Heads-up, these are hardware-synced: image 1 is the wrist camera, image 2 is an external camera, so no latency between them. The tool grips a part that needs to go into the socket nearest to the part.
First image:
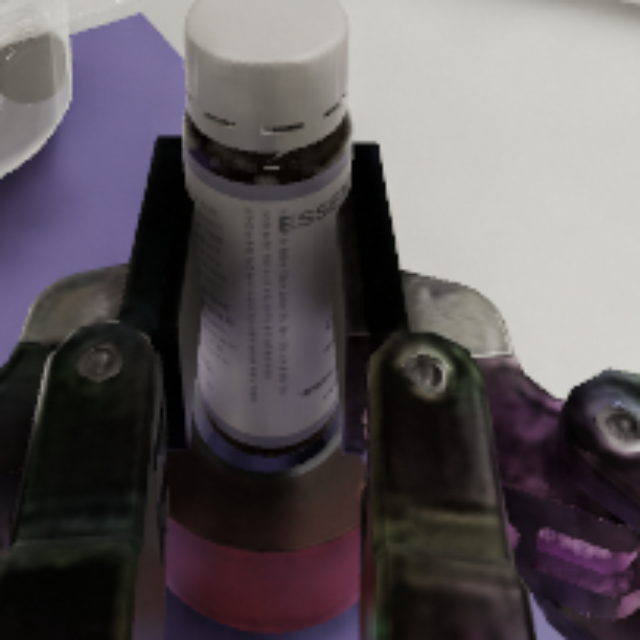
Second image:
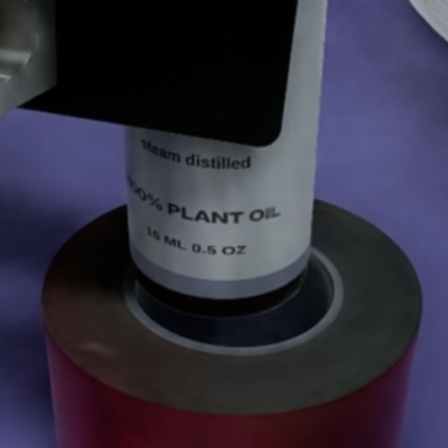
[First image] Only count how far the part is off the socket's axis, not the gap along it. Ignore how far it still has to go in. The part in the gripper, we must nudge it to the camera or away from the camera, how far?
Away from the camera, 2 mm.
